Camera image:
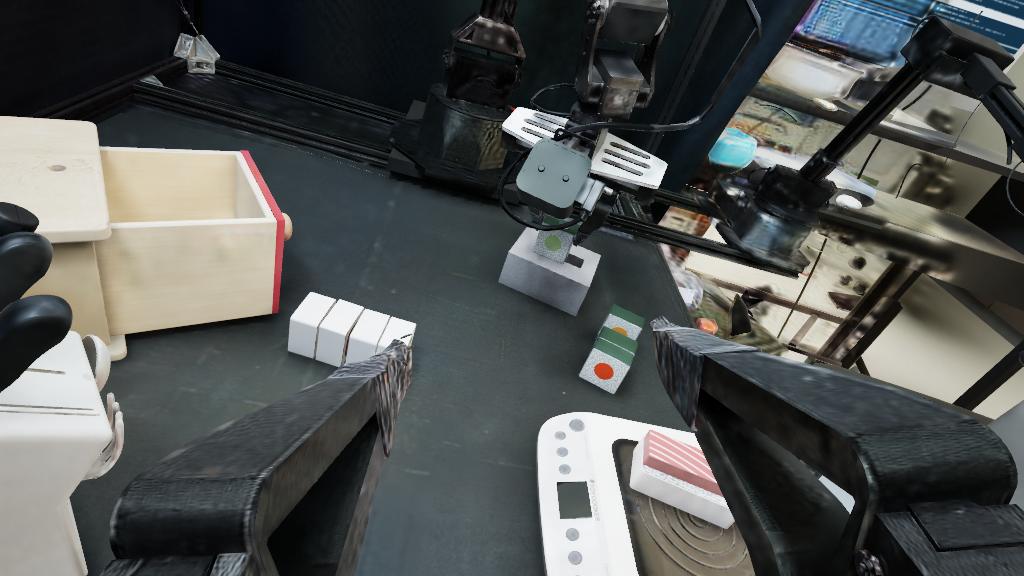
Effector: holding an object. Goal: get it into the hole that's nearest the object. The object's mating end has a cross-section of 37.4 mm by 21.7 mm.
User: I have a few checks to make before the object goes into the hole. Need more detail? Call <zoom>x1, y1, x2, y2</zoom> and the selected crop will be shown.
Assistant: <zoom>510, 180, 620, 290</zoom>
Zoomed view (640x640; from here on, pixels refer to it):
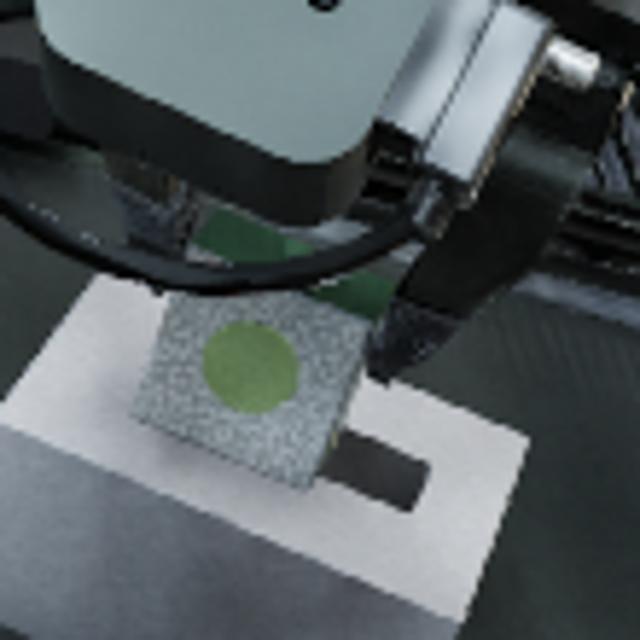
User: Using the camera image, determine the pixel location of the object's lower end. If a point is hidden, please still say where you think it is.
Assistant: (231, 434)
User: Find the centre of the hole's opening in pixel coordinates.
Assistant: (330, 449)
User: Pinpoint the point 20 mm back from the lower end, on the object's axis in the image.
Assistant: (265, 345)
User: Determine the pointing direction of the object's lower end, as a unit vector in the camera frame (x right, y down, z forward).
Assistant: [-0.28, 0.80, 0.54]
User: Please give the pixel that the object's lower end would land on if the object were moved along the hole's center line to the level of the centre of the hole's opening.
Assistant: (229, 440)
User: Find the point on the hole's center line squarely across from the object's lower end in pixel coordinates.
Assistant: (332, 443)
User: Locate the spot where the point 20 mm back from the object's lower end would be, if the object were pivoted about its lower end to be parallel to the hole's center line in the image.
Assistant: (267, 346)
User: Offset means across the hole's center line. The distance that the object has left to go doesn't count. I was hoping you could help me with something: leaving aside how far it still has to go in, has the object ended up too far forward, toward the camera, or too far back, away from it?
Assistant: forward
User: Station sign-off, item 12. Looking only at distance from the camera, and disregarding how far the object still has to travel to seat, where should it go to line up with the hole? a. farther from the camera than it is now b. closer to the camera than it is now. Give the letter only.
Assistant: a
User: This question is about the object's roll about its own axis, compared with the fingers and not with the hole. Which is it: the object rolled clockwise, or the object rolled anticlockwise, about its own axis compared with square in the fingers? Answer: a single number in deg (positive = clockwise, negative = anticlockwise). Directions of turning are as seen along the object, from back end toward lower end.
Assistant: -1.9
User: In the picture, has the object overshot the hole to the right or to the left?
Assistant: It has overshot to the left.
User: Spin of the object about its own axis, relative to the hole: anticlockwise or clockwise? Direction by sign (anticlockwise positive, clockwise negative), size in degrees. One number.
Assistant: -1.3
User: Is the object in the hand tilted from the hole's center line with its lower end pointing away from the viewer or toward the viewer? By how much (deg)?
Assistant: toward, 0.2 degrees
